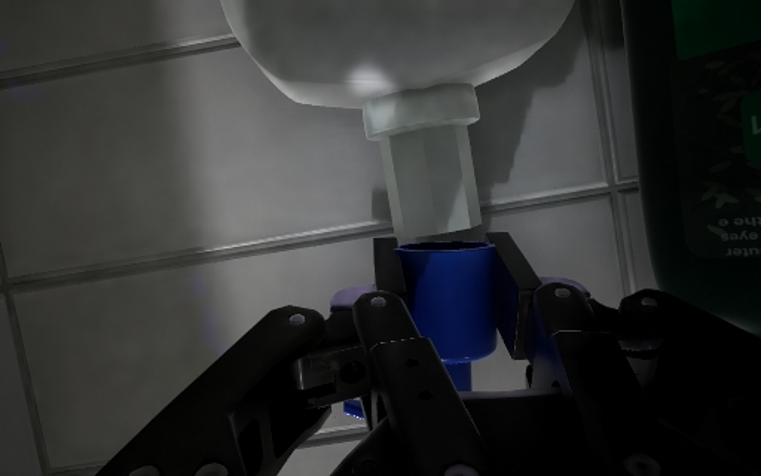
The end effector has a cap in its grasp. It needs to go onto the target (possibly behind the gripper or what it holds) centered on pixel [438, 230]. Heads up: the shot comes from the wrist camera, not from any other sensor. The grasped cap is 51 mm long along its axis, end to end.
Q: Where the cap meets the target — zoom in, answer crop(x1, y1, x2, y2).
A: crop(320, 180, 570, 430)
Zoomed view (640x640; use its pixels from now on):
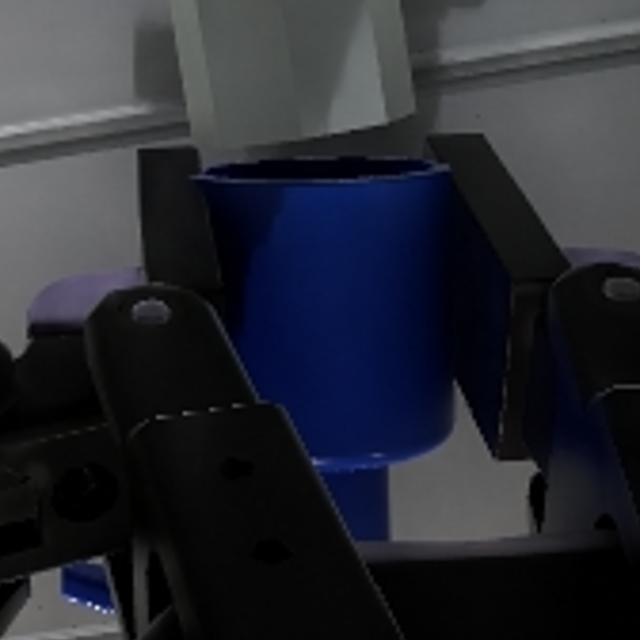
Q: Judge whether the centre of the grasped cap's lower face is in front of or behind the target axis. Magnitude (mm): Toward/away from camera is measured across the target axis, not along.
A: Can't tell exactly from this view: somewhere between 8.0 mm in front and 16.0 mm behind. I'd look again from closer, or from another side.
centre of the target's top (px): (304, 130)
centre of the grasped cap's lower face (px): (317, 168)
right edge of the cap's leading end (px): (453, 163)
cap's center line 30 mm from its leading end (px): (326, 426)
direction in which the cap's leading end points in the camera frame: [-0.04, -1.00, -0.08]
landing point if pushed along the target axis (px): (311, 127)
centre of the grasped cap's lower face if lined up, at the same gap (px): (310, 171)
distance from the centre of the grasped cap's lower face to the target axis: 2.7 mm
